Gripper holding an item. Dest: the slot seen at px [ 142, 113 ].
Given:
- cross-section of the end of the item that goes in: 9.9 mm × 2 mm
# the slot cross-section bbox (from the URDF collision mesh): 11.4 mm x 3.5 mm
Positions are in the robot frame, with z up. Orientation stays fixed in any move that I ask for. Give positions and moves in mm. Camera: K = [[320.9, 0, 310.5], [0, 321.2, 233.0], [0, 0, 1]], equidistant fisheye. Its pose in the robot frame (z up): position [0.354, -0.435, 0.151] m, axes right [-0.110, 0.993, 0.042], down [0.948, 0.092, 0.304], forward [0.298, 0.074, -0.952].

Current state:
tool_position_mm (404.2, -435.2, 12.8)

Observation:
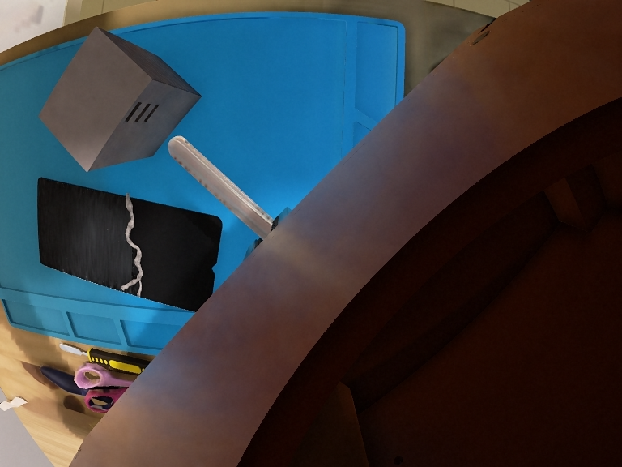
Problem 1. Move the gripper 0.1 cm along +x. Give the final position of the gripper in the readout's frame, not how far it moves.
(405.2, -435.2, 12.8)
